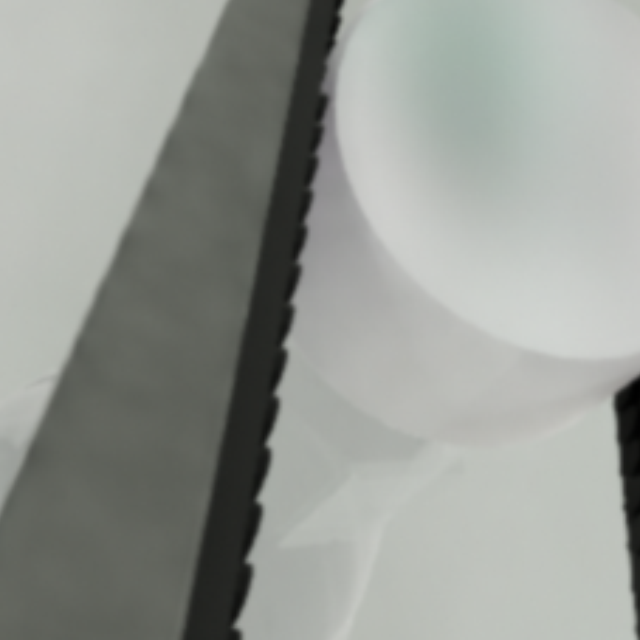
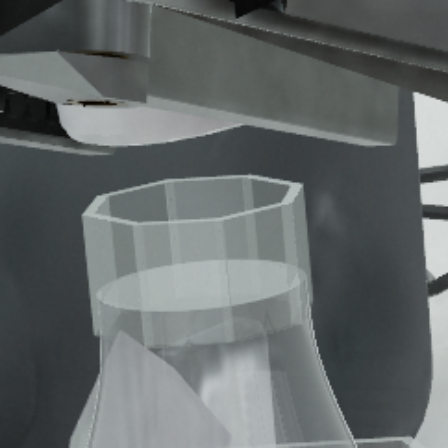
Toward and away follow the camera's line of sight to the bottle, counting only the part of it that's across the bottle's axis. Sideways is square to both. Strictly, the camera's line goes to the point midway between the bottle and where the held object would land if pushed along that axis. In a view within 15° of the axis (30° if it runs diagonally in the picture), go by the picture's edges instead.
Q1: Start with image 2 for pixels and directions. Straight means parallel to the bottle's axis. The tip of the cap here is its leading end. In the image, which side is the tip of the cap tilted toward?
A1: Right
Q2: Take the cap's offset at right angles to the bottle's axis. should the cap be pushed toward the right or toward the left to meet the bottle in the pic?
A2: toward the left
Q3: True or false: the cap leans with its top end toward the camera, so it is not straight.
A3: True
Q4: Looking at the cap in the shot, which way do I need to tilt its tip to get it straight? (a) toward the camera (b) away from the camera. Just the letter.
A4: a
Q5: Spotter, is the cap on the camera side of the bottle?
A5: No
